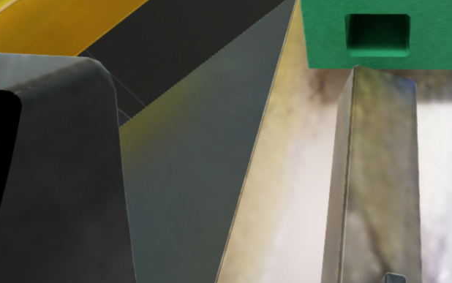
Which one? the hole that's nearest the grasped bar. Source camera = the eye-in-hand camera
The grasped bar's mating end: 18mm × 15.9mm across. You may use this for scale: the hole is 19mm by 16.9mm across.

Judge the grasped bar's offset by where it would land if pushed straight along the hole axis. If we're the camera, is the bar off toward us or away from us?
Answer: away from us

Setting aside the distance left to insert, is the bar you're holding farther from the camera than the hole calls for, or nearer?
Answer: Farther

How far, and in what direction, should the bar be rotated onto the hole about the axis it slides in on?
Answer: 20 degrees counterclockwise

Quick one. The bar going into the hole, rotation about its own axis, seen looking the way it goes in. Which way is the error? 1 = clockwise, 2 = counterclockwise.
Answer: 1

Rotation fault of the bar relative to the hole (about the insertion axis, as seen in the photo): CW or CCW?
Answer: CW
